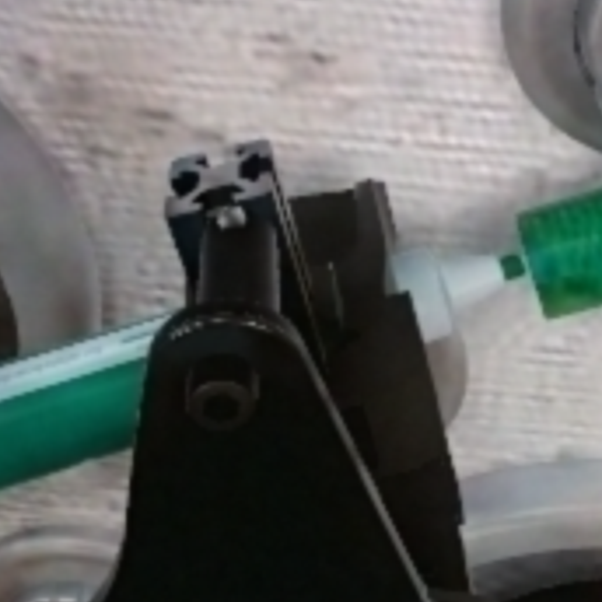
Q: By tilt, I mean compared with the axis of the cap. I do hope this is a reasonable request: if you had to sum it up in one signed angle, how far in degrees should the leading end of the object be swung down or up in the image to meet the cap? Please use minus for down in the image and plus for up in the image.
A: -2°
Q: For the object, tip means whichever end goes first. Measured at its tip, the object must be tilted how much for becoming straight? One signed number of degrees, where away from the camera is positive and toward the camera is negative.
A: -11°
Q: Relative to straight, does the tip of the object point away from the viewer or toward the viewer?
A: away
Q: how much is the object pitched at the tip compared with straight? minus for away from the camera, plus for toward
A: -11°
